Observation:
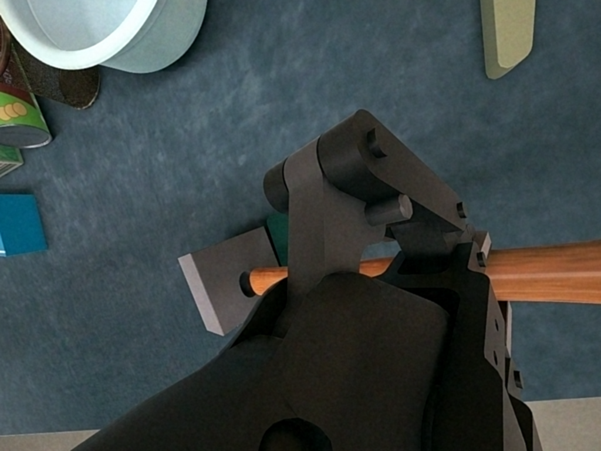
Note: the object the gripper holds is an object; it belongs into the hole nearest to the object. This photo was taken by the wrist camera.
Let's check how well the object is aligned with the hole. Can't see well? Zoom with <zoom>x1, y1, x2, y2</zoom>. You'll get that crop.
<zoom>220, 220, 320, 320</zoom>
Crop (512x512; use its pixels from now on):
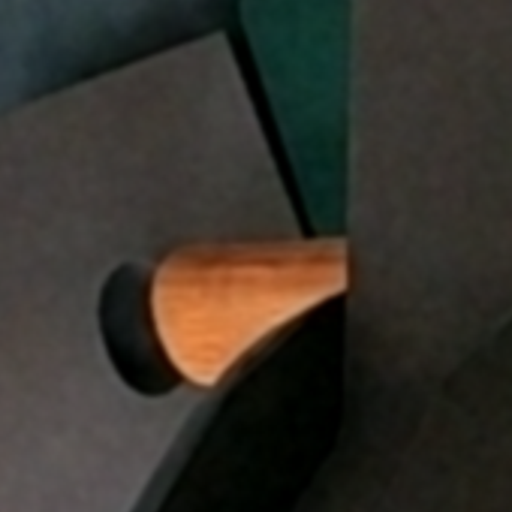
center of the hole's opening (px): (147, 327)
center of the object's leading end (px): (195, 314)
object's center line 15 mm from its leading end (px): (236, 312)
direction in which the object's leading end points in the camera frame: [-0.67, 0.20, 0.71]
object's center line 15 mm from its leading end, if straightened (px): (235, 312)
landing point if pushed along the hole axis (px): (158, 316)
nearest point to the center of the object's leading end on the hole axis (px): (185, 325)
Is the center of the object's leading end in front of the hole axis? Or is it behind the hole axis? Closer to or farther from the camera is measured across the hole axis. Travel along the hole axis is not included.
behind
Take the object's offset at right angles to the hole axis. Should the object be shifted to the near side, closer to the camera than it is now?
Yes
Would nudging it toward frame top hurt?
Yes
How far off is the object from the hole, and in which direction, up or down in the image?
2.2 mm up
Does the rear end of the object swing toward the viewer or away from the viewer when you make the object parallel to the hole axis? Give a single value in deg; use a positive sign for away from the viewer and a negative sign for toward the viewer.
-1
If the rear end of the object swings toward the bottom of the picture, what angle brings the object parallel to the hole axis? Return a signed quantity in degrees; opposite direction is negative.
-1
